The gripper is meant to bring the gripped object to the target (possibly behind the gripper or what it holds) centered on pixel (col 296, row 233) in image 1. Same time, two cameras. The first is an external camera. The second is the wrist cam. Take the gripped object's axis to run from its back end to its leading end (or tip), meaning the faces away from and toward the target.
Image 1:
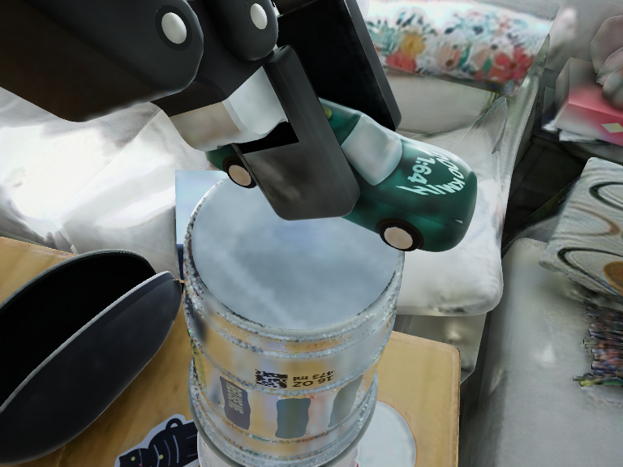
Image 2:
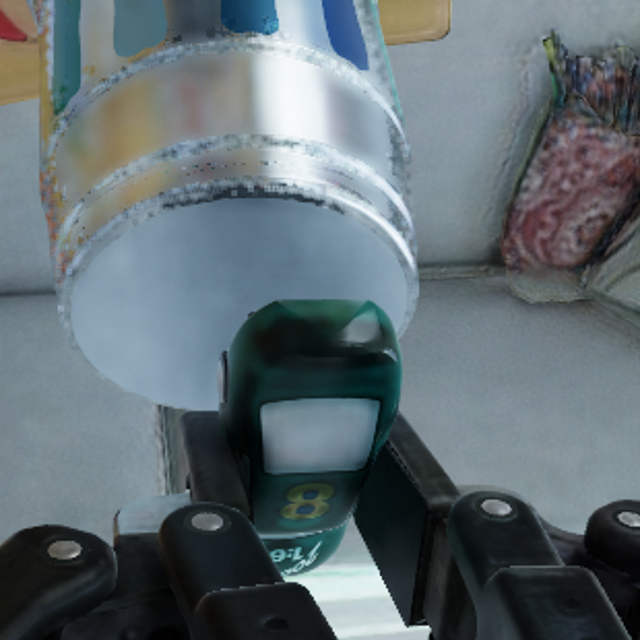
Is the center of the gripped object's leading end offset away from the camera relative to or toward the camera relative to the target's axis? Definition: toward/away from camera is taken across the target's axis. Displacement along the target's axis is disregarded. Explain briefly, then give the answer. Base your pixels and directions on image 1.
Image 1: leading end at (333, 181), target at (296, 233)
Image 2: leading end at (284, 429), target at (241, 317)
Let g be the gap along the axis, d the offset away from image 1's camera, and s the offset to the right in image 1
s ≈ 8.7 mm
In image 1 it looks 14.5 mm out along the axis: 0.6 g + 0.8 d - 0.04 s = 14.5
In image 2 it looks 20.2 mm out along the axis: 0.78 g - 0.11 d + 0.61 s = 20.2
Solving: g = 19.6 mm, d = 3.8 mm
Answer: away

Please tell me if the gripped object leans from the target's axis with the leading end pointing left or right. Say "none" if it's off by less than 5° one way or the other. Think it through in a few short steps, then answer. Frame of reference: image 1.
Leading end at (333, 181)
10 mm back along its center line: (337, 153)
If it were straight, that would be at (337, 154)
The difference has a component of 0.5 px left
At about 3.98 px/mm, that's 0.5 / 3.98 = 0.1 mm
Its back end leans asin(0.1 / 10) = 1° that way, so its leading end points right
Answer: none

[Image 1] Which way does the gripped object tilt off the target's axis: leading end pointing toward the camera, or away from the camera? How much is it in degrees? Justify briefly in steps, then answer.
If it were straight, the gripped object would be seen about 44° from end-on
It's seen about 46° from end-on
Its back end leans 46 - 44 = 2° away from the camera, so its leading end points toward the camera
Answer: toward, 2°

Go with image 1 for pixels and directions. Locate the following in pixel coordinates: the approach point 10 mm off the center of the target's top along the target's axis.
(297, 211)

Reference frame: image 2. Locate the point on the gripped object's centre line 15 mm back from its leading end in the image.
(295, 503)

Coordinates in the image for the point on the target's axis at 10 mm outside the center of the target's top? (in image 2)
(246, 362)

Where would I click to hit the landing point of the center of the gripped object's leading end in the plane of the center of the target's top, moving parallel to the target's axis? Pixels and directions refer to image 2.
(273, 340)

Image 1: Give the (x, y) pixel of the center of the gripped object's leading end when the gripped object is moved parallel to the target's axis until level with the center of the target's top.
(325, 226)
